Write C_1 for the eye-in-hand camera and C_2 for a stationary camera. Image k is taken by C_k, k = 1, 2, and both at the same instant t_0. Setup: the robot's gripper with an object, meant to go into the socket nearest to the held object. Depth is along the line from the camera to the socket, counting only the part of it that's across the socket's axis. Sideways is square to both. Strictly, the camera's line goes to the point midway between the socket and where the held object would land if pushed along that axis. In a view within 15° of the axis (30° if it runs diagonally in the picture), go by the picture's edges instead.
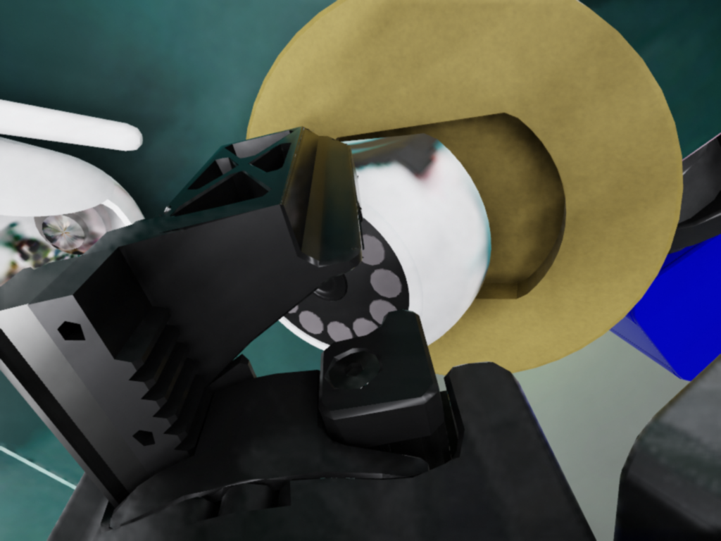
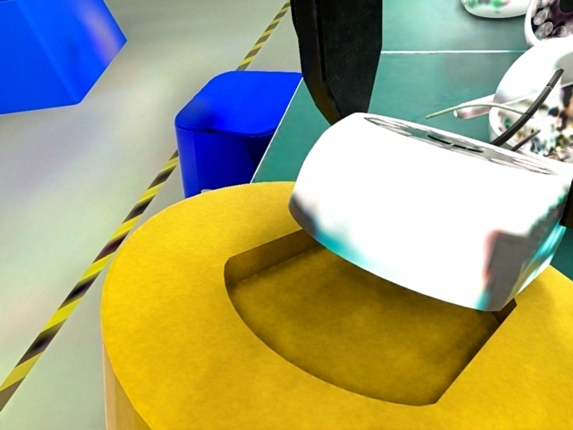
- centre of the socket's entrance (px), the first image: (429, 220)
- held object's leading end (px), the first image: (367, 231)
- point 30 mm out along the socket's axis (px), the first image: (408, 266)
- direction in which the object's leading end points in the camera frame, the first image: [0.45, -0.52, 0.72]
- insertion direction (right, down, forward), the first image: [0.32, -0.52, 0.79]
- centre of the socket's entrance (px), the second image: (373, 281)
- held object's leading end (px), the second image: (419, 237)
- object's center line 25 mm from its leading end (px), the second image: (450, 157)
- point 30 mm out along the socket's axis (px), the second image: (402, 183)
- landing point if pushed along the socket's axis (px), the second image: (411, 263)
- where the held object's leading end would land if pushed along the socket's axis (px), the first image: (375, 220)

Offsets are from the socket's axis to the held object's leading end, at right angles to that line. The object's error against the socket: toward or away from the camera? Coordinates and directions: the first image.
Away

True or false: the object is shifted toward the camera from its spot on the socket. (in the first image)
False

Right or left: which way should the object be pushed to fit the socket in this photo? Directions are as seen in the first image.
It should be pushed to the right.

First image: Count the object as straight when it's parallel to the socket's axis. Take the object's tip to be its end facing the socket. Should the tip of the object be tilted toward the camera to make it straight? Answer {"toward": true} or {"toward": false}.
{"toward": false}

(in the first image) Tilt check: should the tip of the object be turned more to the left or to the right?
left

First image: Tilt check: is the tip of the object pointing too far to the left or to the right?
right

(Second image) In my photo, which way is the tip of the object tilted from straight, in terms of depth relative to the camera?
Toward the camera
